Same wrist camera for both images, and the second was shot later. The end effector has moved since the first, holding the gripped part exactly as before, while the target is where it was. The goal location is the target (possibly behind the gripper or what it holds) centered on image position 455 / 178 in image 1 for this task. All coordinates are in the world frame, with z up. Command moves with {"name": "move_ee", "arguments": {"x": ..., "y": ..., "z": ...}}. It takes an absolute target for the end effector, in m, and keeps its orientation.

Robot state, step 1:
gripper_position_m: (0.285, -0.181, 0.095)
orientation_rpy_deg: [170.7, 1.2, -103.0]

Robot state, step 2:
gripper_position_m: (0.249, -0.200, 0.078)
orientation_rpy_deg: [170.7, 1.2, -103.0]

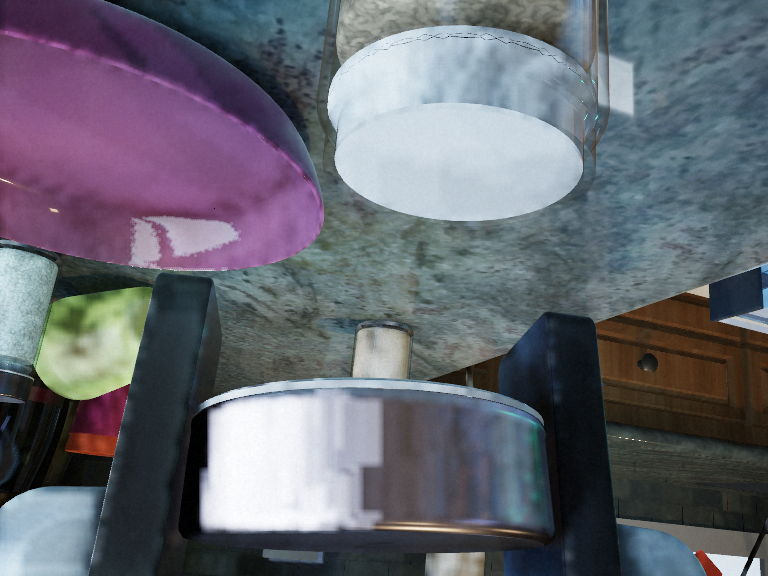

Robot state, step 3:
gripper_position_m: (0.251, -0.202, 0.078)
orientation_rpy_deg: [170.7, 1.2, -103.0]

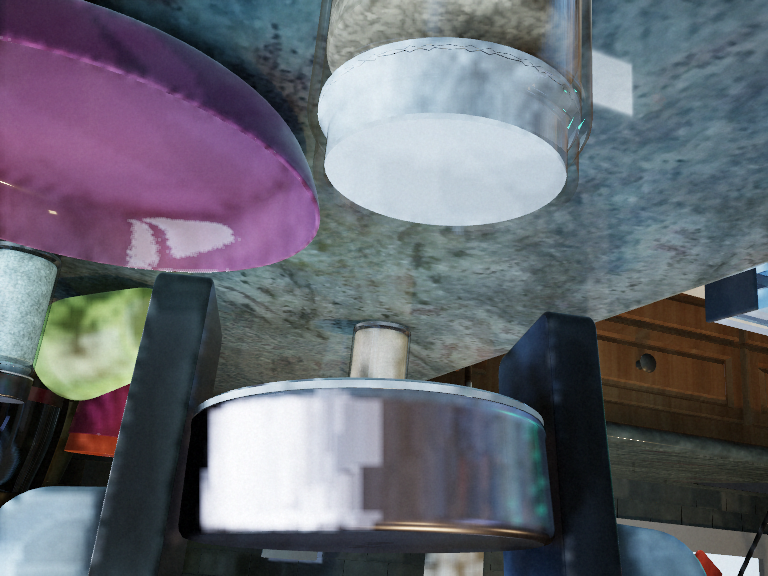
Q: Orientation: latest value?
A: [170.7, 1.2, -103.0]
